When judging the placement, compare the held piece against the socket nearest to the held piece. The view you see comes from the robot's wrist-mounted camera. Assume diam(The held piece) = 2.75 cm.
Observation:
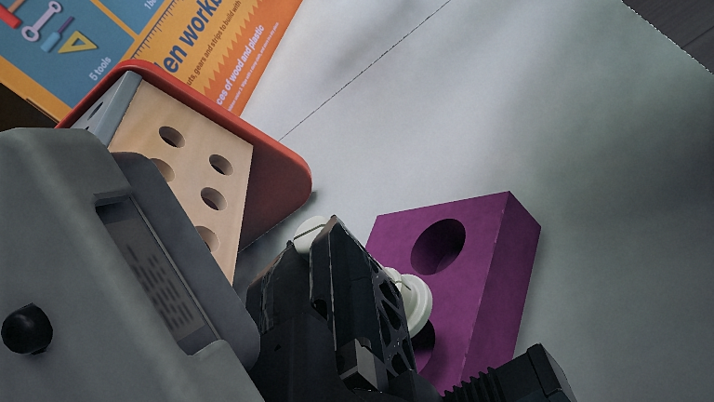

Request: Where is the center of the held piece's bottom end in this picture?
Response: (403, 311)

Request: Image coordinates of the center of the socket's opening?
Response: (404, 347)

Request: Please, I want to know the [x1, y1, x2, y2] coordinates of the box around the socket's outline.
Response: [376, 314, 435, 382]

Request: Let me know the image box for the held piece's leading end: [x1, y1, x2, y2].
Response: [374, 280, 434, 345]

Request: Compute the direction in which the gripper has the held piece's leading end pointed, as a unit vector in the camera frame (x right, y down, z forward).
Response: [0.59, 0.56, 0.58]

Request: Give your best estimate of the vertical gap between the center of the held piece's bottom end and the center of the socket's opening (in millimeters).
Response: 22 mm

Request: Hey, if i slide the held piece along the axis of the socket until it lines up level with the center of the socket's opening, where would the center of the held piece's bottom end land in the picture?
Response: (437, 338)

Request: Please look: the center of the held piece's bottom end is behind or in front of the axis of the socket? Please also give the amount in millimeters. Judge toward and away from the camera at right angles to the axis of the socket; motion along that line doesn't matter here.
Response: In front, 12 mm

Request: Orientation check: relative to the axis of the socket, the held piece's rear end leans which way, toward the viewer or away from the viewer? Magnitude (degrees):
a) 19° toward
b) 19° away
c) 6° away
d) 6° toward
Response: d

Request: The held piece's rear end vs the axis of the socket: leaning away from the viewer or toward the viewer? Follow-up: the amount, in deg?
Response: Toward, 6°

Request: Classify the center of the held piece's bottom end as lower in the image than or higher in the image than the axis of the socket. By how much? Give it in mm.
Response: Higher, 11 mm

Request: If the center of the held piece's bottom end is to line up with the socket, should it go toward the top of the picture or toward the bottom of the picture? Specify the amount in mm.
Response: Down, 11 mm
